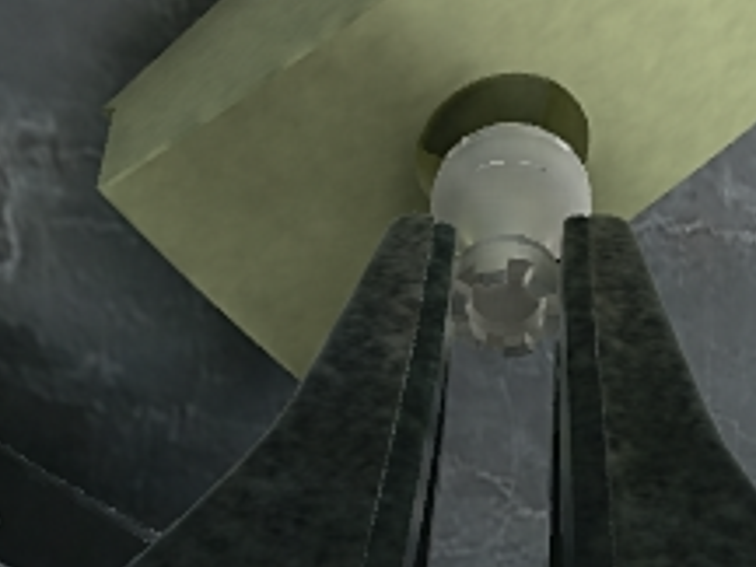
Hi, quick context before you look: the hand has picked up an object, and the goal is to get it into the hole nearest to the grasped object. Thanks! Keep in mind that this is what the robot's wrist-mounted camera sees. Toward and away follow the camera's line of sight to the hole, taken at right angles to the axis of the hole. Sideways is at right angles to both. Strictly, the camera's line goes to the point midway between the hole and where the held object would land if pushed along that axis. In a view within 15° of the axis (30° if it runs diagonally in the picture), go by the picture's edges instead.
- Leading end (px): (511, 188)
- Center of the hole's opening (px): (504, 152)
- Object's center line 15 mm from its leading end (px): (508, 249)
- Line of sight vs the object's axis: 26 degrees
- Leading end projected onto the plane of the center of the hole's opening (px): (506, 178)
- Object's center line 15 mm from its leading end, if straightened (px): (546, 257)
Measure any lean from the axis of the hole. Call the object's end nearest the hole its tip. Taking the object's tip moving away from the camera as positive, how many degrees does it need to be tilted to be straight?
-11°
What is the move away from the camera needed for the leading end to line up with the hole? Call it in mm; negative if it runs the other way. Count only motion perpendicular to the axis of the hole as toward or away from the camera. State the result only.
-4
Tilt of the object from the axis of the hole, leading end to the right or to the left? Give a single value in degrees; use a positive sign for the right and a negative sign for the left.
+12
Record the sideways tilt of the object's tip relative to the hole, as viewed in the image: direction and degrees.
Right, 12°
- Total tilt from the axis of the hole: 16 degrees
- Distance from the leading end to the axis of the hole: 4 mm
